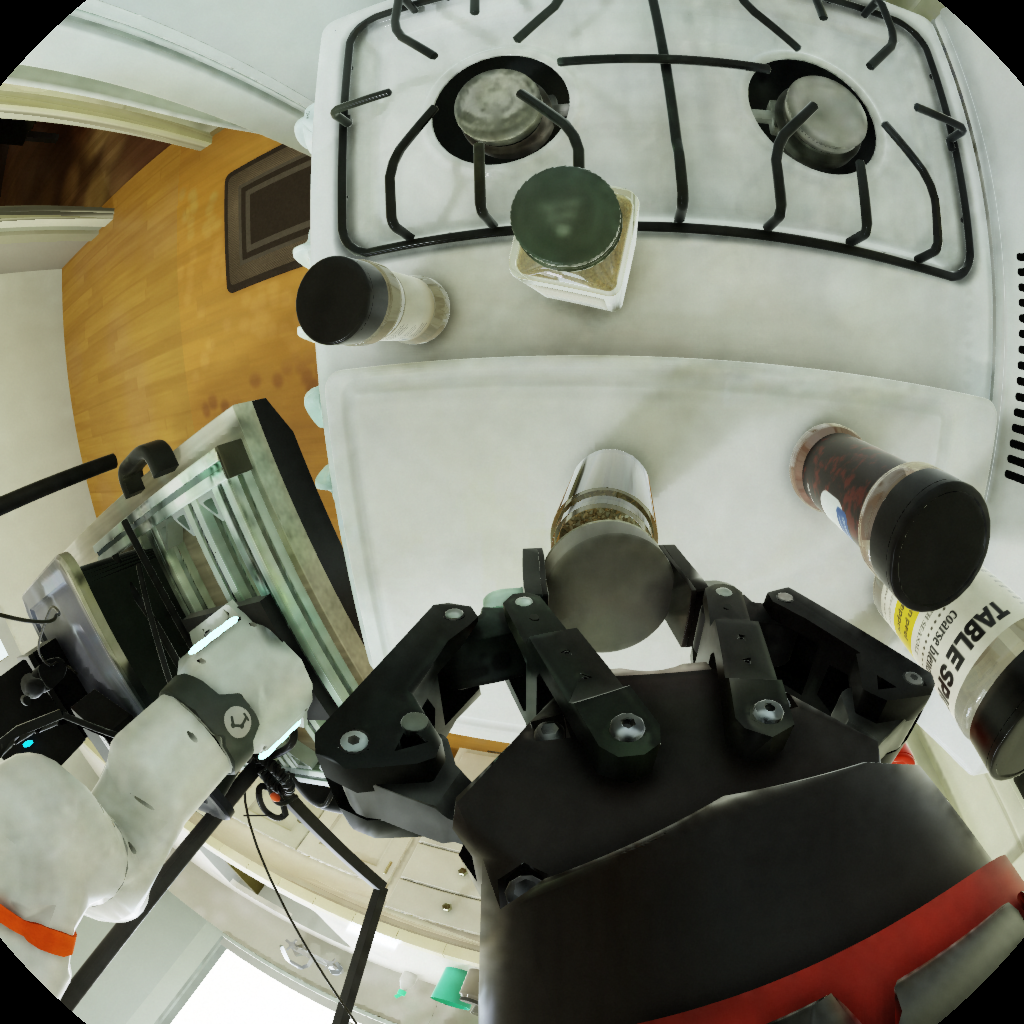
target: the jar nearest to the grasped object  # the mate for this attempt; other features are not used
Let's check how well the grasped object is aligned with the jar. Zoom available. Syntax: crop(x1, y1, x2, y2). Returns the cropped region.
crop(470, 440, 710, 680)
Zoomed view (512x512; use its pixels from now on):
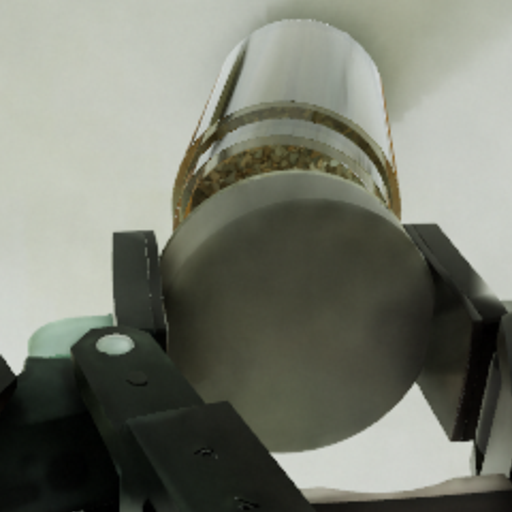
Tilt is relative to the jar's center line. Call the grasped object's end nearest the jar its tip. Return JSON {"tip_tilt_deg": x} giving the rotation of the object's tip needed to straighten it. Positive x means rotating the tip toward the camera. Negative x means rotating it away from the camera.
{"tip_tilt_deg": 3}
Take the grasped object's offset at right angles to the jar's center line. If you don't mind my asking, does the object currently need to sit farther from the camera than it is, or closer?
closer
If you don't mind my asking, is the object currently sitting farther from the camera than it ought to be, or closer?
farther
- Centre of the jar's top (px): (282, 241)
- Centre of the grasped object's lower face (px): (285, 298)
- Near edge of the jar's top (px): (294, 135)
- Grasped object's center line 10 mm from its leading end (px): (296, 326)
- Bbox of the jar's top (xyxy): [173, 136, 392, 337]
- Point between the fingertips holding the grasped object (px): (272, 275)
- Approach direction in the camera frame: [0.24, -0.34, 0.91]
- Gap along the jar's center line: 13.0 mm
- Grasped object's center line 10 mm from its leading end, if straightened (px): (281, 328)
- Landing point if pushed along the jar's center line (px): (289, 263)
